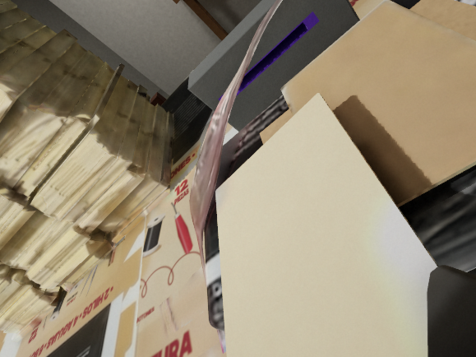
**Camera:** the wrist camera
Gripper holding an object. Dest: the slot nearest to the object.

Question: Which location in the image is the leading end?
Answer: (262, 147)

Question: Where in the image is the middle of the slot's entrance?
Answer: (265, 62)

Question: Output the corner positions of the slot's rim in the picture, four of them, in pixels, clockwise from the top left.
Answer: (226, 92), (302, 22), (308, 29), (232, 97)

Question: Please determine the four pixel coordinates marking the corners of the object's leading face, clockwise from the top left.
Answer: (215, 190), (318, 91), (320, 94), (217, 191)

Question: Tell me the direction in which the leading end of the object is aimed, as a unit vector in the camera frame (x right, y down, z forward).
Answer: [-0.14, -0.64, 0.76]

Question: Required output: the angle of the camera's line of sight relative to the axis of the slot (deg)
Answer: 23

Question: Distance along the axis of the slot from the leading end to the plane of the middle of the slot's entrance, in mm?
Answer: 104.5 mm

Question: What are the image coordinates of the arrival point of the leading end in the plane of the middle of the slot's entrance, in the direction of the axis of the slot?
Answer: (240, 62)

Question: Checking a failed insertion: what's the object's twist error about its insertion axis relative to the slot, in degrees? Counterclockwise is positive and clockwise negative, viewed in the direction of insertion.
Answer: 6°

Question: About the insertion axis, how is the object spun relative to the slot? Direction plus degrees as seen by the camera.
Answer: CCW 6°

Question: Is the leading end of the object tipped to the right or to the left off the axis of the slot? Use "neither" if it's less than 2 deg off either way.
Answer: neither

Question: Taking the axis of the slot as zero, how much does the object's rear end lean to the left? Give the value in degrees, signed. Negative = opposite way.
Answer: 0

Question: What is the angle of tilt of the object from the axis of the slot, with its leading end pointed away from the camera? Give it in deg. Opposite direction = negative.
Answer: -1

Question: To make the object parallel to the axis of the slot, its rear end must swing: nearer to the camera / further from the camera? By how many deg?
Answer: 1 deg nearer

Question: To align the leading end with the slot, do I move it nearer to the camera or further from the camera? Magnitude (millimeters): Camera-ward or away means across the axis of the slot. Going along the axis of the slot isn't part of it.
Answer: 7.2 mm further

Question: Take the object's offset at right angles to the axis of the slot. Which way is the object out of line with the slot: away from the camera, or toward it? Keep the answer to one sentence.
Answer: It is out of line toward the camera.

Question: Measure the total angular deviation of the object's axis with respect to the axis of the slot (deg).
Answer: 1
